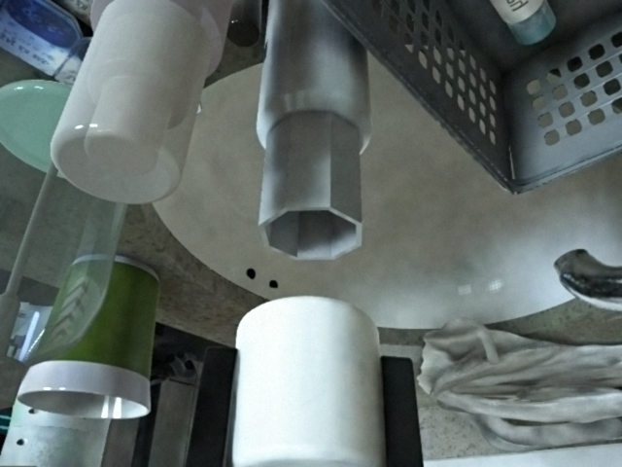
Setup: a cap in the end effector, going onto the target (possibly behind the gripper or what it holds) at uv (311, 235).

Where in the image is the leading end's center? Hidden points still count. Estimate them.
(308,329)

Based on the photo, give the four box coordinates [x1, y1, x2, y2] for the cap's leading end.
[239, 292, 377, 359]

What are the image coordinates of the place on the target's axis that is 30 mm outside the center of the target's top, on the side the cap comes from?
(308,344)

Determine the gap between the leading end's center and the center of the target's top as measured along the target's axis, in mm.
25 mm

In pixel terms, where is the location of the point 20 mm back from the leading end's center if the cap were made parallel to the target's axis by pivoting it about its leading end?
(305,413)

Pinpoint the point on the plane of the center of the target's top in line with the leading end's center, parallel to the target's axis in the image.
(310,241)

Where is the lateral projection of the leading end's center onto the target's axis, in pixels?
(308,324)

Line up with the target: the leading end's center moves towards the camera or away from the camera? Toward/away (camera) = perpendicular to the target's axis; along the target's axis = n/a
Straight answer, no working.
Towards

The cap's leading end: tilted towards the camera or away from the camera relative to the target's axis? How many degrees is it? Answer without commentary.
Away, 8°

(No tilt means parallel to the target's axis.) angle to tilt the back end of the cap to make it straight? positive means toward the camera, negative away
-8°

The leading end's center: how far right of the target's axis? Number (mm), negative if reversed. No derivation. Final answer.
0

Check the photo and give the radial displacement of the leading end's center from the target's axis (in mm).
3 mm
